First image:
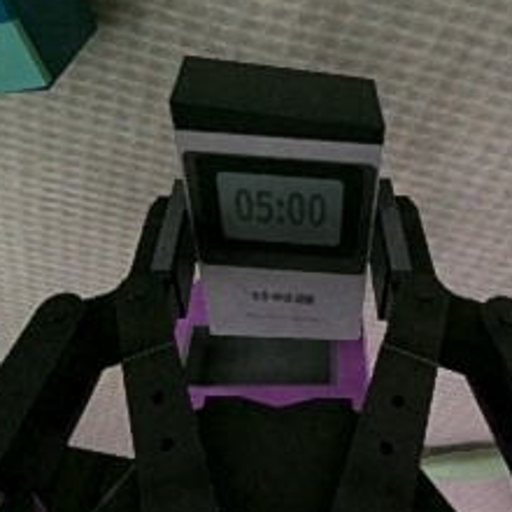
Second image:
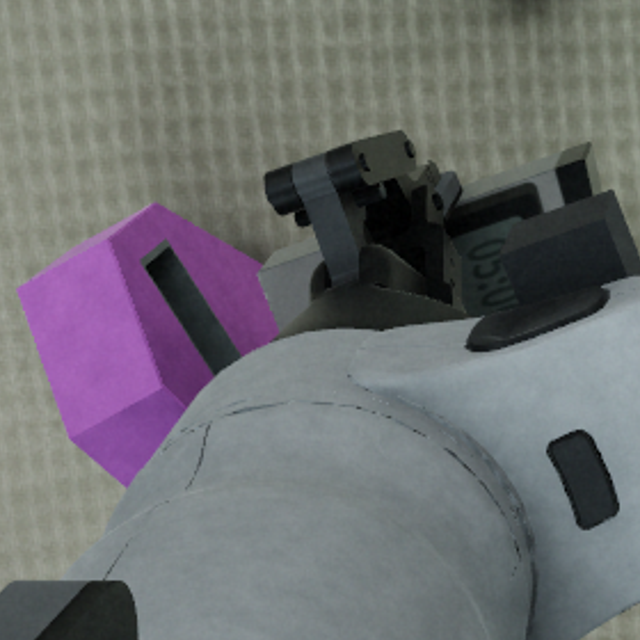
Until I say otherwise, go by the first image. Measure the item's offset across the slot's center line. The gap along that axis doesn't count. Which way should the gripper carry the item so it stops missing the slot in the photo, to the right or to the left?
It should carry it to the left.
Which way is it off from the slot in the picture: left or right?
Right
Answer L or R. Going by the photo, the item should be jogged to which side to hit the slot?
L
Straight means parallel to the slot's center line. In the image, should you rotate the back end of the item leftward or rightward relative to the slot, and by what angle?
Leftward, 10°
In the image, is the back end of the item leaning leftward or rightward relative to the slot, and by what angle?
Rightward, 10°
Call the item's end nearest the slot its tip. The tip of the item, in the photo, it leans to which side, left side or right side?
left
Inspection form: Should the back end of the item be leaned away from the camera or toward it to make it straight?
The back end should be leaned 6° away from the camera.
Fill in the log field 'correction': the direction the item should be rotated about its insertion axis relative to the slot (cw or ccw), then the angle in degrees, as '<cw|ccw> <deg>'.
cw 2
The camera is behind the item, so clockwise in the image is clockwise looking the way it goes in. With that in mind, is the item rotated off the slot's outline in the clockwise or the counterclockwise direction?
It's rotated off in the counterclockwise direction.
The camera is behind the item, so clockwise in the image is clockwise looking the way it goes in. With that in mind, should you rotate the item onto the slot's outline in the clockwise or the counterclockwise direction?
Rotate it in the clockwise direction.
